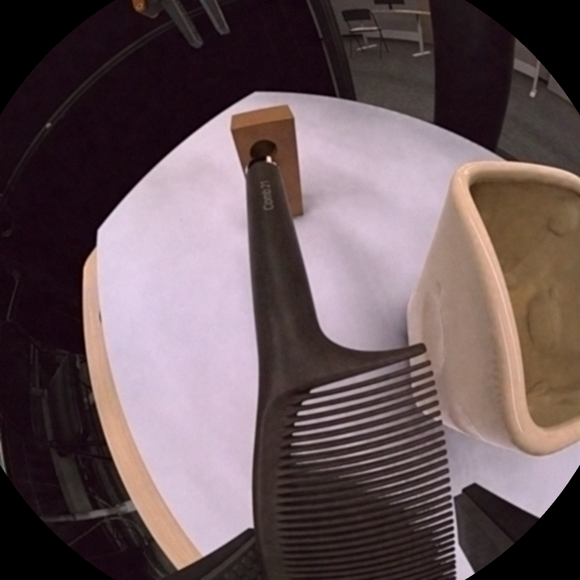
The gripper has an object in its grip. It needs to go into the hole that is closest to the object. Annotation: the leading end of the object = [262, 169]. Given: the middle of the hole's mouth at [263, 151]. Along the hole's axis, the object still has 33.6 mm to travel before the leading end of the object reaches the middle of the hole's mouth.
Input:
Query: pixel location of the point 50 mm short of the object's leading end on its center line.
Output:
[270, 226]
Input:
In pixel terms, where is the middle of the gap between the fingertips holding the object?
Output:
[364, 542]
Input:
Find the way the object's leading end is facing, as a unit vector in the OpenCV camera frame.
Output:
[-0.16, -0.84, 0.52]
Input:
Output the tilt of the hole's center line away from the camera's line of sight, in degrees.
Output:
28.9 deg
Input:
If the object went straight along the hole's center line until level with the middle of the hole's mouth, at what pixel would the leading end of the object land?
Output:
[258, 143]
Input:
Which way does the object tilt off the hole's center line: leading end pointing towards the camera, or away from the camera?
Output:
Away
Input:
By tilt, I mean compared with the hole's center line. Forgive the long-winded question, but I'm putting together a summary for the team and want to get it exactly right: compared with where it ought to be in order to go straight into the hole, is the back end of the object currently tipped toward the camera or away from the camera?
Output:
Toward
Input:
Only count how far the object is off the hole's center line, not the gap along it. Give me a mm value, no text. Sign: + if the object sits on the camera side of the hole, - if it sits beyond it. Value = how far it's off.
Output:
7.2
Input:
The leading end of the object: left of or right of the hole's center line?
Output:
Left
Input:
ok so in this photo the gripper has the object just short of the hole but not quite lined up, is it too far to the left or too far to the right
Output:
too far to the left
